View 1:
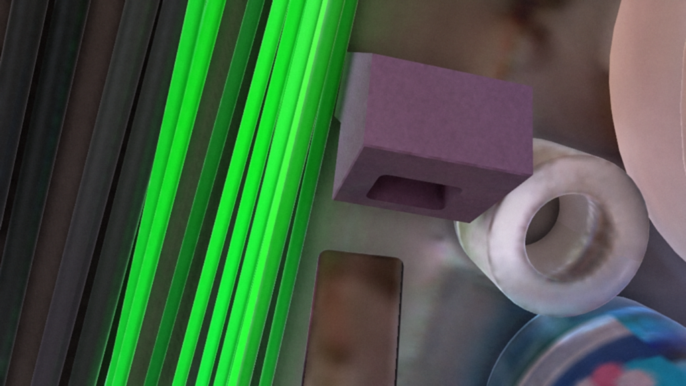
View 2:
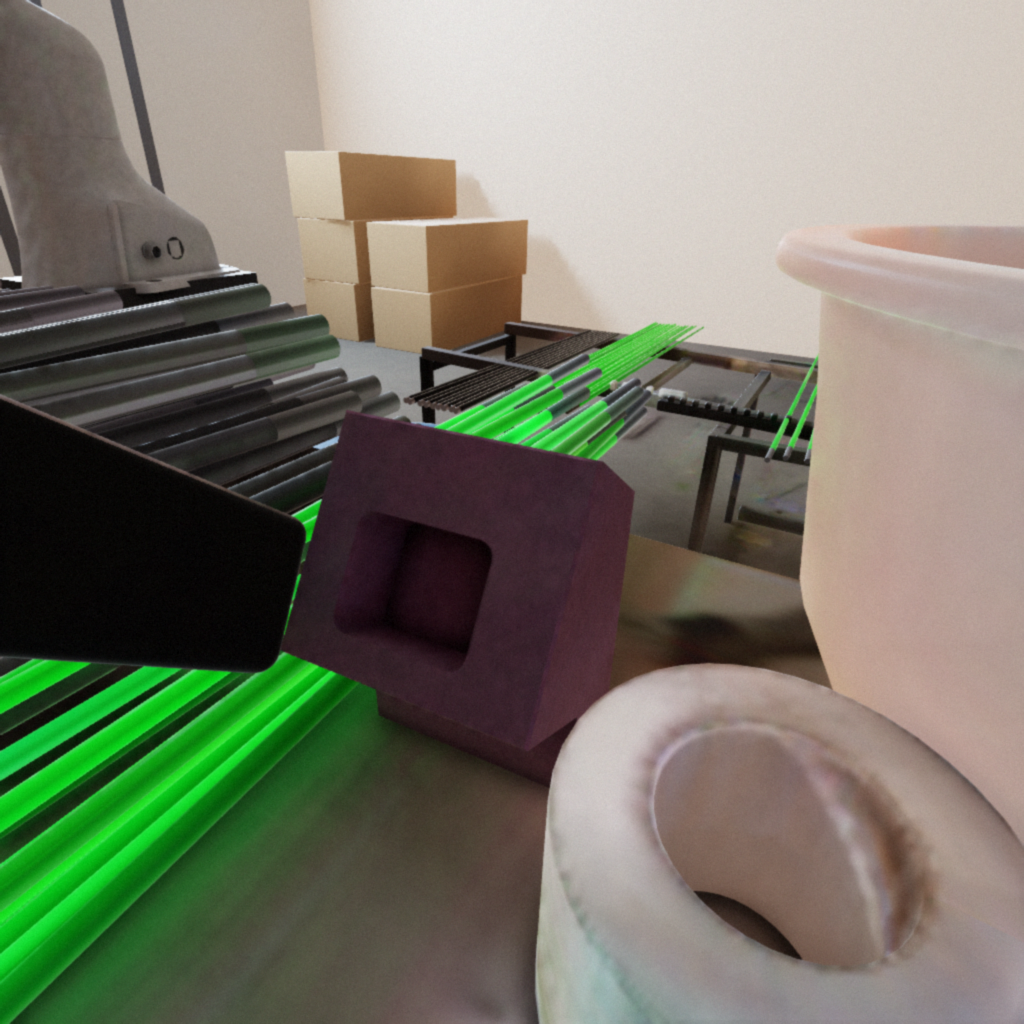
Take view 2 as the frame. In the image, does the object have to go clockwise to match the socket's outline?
Yes.
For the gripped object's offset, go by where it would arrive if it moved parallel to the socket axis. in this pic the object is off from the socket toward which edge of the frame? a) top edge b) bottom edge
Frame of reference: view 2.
b
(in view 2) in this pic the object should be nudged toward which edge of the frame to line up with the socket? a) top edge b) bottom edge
a
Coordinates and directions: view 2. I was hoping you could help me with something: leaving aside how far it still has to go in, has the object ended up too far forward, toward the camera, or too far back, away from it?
back
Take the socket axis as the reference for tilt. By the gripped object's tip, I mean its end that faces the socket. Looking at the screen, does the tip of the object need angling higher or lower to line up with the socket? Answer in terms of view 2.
Higher
